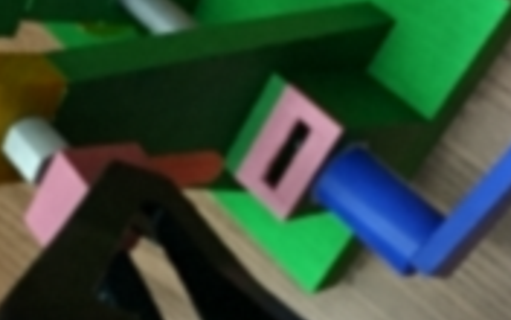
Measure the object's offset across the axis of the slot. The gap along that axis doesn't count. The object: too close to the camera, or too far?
Too close

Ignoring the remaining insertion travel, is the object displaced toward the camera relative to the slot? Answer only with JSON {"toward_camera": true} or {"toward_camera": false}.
{"toward_camera": true}

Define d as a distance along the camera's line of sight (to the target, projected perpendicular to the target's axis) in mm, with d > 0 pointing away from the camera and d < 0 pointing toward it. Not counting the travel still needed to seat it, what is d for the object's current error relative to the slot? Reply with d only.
-2.8

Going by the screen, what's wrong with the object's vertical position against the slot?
It's low

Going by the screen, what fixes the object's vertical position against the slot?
Bring it higher
